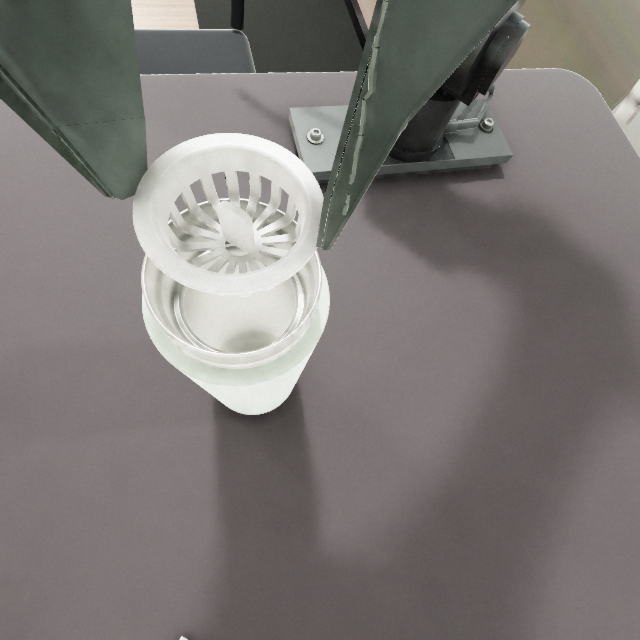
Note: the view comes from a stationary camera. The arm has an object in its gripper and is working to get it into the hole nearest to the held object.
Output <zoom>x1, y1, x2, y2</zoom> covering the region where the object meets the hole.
<zoom>90, 0, 470, 380</zoom>
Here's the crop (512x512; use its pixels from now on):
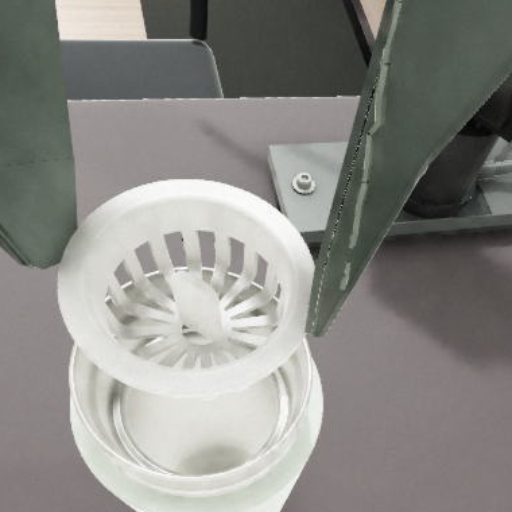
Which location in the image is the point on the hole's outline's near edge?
[213, 473]
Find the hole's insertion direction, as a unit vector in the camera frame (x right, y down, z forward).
[-0.15, 0.32, 0.94]
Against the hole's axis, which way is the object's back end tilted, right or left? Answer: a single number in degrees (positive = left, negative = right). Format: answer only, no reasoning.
1
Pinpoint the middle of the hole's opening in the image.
[195, 364]
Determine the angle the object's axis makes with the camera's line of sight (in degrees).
31
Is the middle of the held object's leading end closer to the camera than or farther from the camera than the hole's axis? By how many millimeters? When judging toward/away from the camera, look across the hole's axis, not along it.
4 mm farther
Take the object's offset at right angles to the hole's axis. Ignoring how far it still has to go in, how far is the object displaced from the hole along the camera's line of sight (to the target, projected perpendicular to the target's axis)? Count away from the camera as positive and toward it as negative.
+4 mm
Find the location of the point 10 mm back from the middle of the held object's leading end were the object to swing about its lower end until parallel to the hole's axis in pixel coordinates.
[198, 301]
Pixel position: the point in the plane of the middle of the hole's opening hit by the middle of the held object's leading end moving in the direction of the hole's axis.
[204, 346]
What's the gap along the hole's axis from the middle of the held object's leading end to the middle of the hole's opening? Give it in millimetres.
6 mm
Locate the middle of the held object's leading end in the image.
[202, 330]
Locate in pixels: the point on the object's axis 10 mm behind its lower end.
[196, 301]
